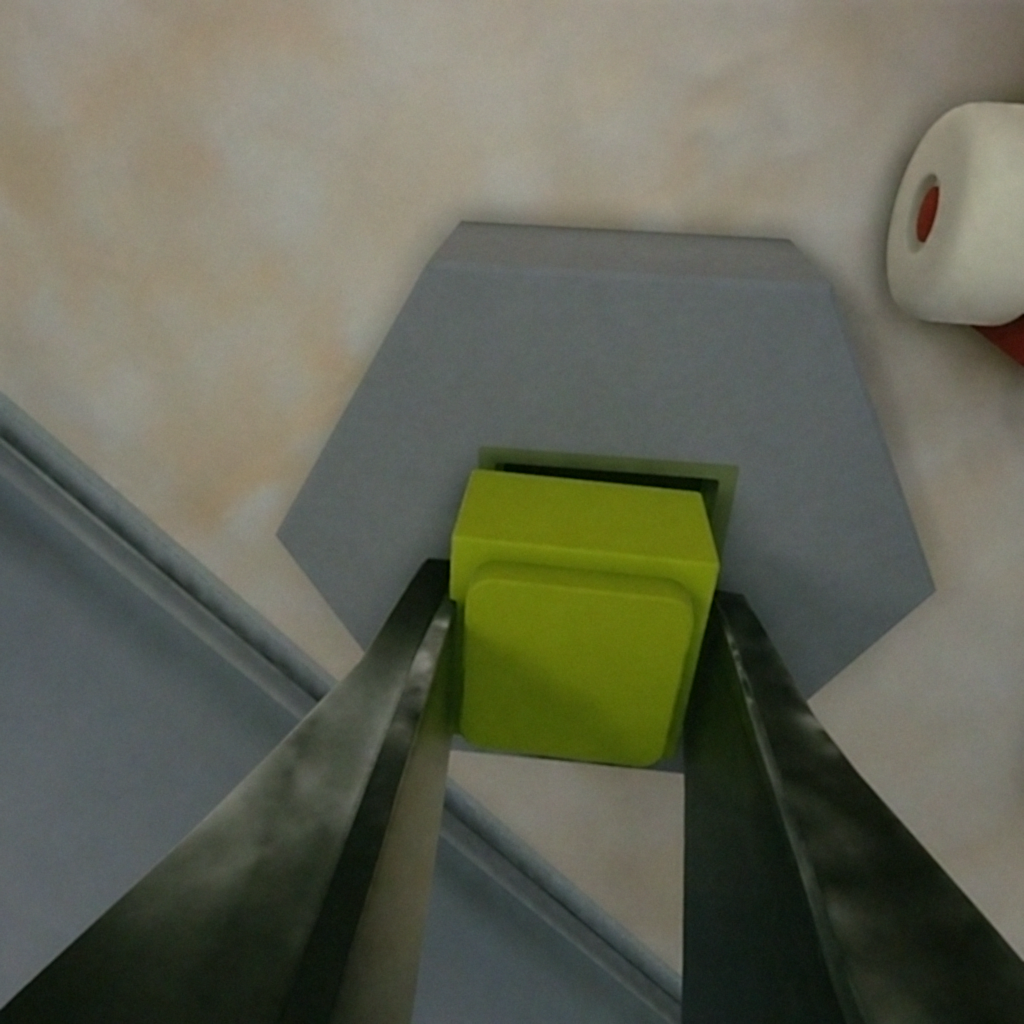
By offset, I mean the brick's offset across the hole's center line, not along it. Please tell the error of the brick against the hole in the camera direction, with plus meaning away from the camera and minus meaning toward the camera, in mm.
-2 mm
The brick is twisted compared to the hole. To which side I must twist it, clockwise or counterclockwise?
Counterclockwise
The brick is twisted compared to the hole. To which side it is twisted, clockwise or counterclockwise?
Clockwise
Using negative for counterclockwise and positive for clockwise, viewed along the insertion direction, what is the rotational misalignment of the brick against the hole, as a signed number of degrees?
+2°
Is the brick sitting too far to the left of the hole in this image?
Yes
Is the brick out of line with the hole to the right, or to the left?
left
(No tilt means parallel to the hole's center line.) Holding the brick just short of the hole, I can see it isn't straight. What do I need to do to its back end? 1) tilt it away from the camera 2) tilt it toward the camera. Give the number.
1
